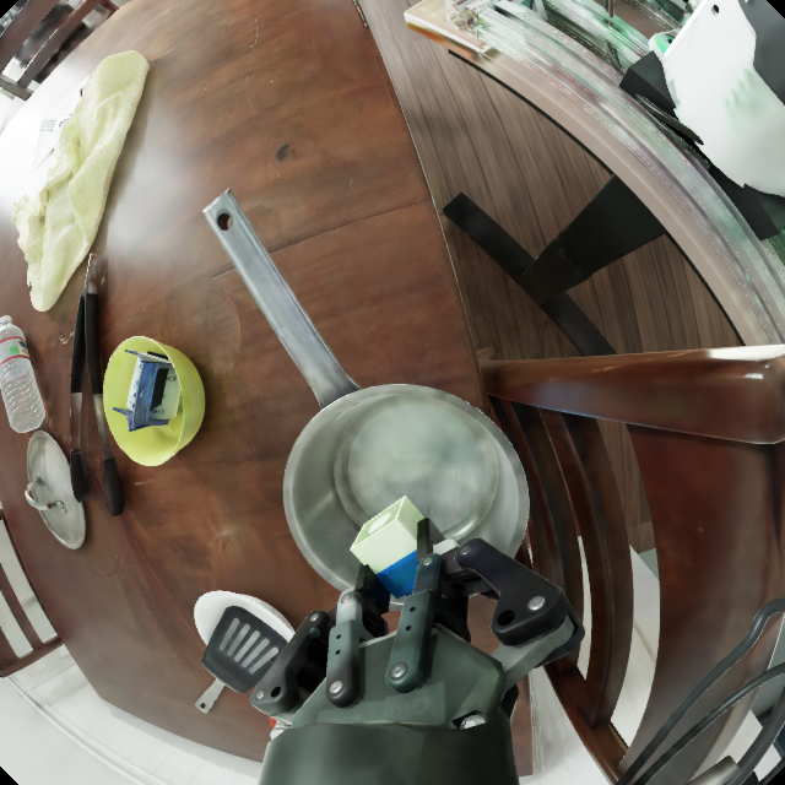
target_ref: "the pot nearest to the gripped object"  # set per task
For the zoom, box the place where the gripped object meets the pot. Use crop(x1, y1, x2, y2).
crop(190, 280, 610, 700)
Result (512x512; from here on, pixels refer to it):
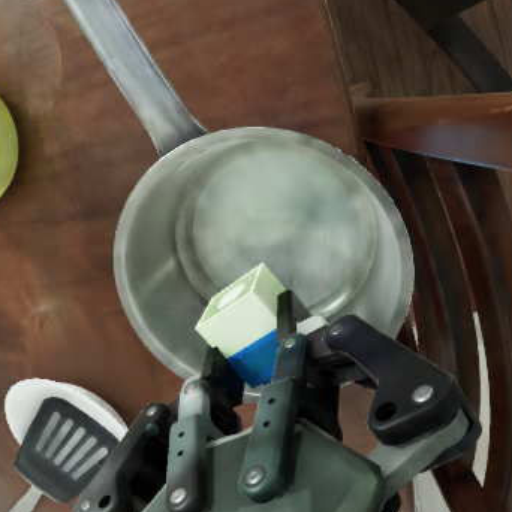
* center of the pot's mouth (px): (256, 283)
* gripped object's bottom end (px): (262, 309)
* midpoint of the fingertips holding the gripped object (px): (263, 322)
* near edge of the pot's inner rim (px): (303, 141)
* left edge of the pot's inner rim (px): (121, 232)
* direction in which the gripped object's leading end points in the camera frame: [0.16, -0.10, 0.98]
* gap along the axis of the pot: 9.7 mm
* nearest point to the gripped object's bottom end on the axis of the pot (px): (253, 291)
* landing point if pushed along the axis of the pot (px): (265, 300)
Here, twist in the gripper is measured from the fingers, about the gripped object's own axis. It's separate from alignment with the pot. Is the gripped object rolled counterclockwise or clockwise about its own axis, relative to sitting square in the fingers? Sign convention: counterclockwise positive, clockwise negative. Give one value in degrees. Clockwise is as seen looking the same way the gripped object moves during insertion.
6
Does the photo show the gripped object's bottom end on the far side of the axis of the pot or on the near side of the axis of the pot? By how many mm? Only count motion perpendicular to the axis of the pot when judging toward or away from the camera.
far side, 7.7 mm
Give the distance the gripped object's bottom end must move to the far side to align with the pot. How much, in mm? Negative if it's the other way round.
-7.7
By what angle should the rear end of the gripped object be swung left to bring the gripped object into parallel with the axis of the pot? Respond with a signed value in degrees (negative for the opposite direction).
1
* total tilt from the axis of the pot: 1 degree
